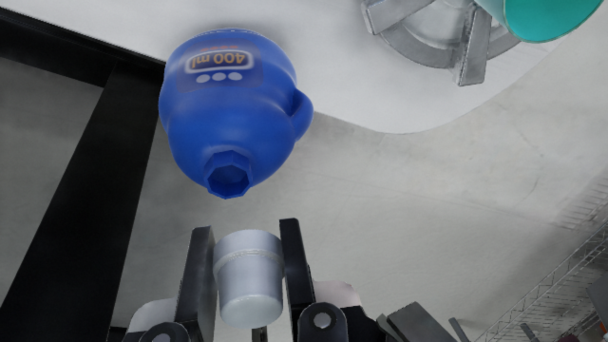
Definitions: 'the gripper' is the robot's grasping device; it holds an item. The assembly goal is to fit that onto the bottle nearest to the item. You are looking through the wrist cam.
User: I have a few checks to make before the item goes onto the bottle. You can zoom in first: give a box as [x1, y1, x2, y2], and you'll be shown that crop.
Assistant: [120, 90, 360, 330]
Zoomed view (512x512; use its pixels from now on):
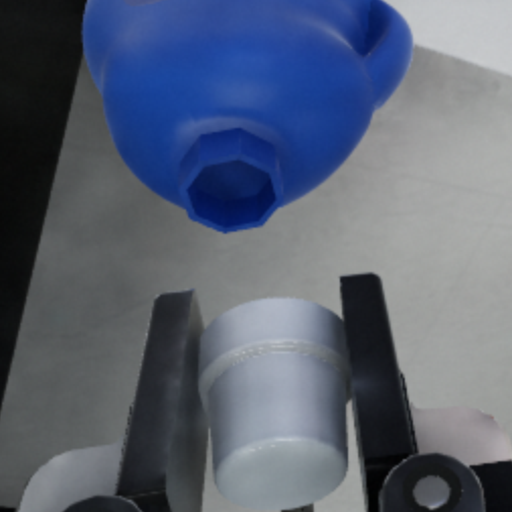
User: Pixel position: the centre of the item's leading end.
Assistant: (275, 346)
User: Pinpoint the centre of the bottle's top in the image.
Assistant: (231, 195)
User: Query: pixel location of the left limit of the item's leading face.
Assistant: (197, 351)
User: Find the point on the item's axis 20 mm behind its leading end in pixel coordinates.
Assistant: (281, 456)
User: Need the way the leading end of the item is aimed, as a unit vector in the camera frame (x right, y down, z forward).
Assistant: [-0.15, -0.65, 0.75]
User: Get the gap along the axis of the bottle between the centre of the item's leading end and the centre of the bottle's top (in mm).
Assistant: 33 mm
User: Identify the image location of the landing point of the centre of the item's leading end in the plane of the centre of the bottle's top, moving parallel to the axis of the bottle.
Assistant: (267, 211)
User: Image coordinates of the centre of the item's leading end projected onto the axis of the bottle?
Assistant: (233, 330)
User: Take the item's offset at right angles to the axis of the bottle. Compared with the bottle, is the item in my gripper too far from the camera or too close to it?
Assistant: It's too far from the camera.
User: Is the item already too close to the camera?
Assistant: No
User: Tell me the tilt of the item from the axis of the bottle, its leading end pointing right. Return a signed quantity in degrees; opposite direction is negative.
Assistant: 0
